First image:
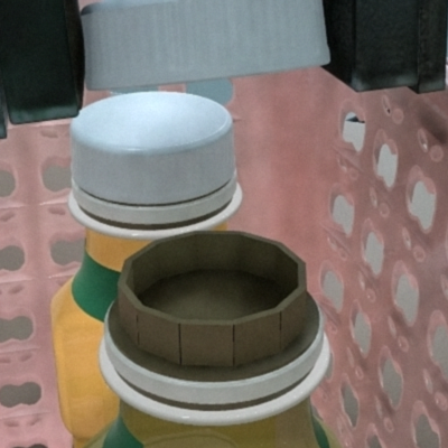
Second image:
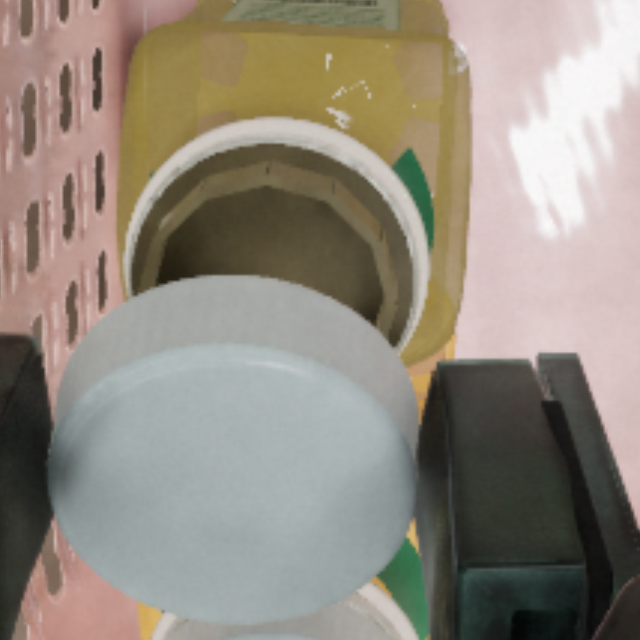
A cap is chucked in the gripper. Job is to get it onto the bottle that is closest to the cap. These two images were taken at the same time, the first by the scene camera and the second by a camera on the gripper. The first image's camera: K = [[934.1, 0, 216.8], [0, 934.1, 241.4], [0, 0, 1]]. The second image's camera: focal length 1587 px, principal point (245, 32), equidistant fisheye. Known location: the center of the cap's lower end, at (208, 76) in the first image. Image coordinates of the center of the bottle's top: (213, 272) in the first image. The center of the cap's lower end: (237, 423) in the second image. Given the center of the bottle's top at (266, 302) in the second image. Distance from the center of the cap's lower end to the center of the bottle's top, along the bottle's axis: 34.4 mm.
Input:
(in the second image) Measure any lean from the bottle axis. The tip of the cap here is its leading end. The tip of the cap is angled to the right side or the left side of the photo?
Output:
It is angled to the left side.
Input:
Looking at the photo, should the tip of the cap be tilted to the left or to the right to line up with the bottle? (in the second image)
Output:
To the right.
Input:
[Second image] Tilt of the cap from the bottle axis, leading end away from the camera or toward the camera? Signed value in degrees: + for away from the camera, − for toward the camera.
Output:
-17
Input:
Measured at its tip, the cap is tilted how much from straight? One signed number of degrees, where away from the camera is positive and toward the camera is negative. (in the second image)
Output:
-17°
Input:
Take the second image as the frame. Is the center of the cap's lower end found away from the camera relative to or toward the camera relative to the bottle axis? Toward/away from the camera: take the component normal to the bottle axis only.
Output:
Away
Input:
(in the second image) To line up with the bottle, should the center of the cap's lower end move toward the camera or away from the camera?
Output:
Toward
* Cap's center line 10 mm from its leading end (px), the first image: (201, 12)
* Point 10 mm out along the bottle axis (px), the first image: (212, 221)
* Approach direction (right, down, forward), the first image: [0.01, 0.88, 0.48]
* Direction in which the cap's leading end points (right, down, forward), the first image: [0.11, 0.97, 0.21]
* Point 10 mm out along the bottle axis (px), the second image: (259, 325)
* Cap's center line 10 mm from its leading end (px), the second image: (232, 483)
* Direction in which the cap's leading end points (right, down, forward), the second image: [0.05, -0.42, 0.91]
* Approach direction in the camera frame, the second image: [0.09, -0.12, 0.99]
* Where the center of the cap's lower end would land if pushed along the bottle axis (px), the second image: (263, 327)
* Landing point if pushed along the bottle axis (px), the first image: (211, 262)
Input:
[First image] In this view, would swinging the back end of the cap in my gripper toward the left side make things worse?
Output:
Yes
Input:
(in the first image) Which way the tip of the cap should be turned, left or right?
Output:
It should be turned to the left.
